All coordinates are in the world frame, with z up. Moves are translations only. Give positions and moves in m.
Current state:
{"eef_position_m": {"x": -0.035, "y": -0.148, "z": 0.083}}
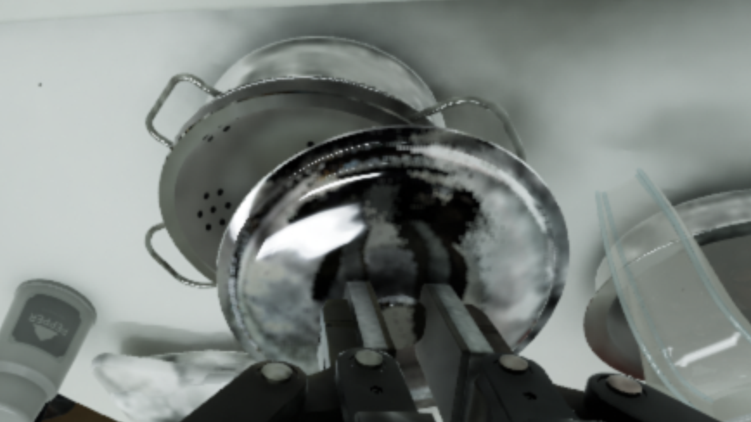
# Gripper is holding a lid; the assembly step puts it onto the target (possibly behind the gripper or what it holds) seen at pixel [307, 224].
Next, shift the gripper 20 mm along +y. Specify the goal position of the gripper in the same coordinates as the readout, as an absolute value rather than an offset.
{"x": -0.035, "y": -0.128, "z": 0.083}
